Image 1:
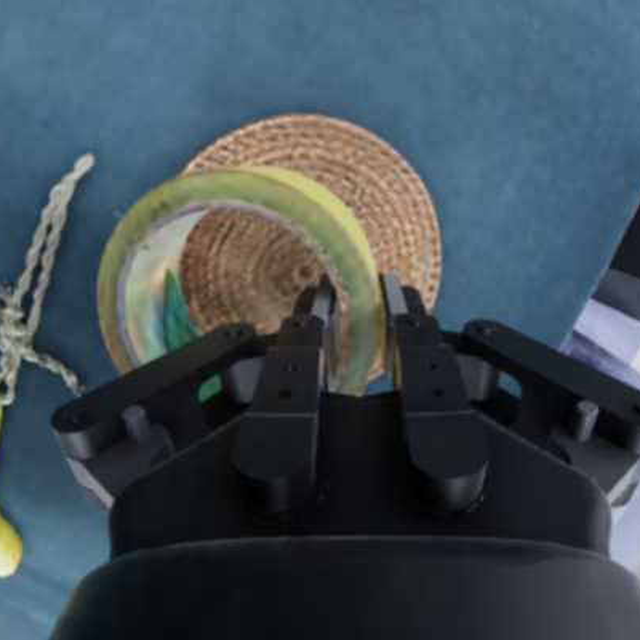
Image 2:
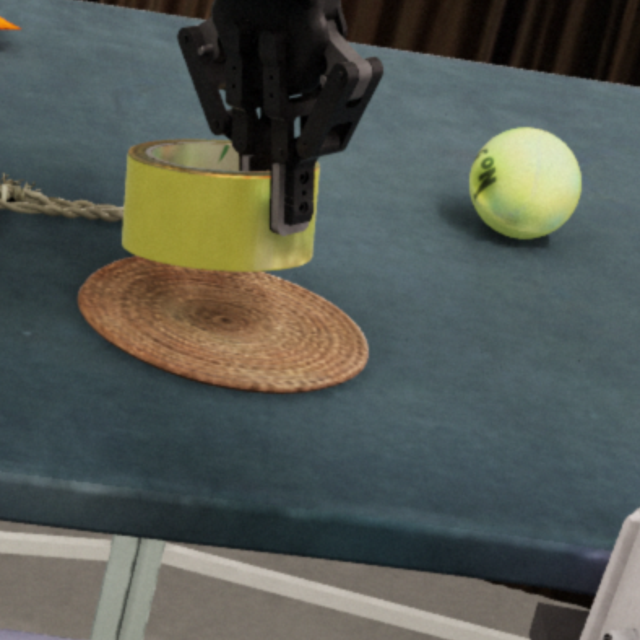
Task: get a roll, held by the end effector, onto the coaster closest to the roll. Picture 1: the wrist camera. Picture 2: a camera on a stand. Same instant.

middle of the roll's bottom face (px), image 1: (259, 283)
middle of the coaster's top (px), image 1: (298, 270)
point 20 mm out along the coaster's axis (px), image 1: (302, 282)
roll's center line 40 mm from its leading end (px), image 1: (233, 316)
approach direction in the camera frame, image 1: [-0.19, -0.17, 0.97]
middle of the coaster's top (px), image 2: (223, 317)
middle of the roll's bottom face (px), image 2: (216, 250)
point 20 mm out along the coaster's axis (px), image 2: (231, 283)
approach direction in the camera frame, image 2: [-0.19, 0.90, 0.40]
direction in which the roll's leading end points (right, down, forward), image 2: [-0.06, 0.97, 0.22]
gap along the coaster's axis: 0.0296 m
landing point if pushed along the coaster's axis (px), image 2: (205, 300)
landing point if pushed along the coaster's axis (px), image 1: (259, 266)

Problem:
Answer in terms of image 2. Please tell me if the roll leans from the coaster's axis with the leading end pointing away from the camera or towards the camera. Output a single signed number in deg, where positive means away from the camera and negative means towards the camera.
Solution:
-10

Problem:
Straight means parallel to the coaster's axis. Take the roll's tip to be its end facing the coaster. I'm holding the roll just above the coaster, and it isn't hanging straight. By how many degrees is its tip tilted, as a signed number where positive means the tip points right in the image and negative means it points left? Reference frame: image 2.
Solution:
9°

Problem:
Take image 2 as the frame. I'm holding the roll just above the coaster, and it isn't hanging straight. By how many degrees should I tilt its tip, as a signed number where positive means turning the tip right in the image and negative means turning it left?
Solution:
-9°

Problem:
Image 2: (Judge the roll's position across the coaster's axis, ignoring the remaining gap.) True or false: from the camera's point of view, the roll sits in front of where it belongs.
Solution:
False

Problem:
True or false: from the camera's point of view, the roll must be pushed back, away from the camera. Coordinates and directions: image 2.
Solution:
False
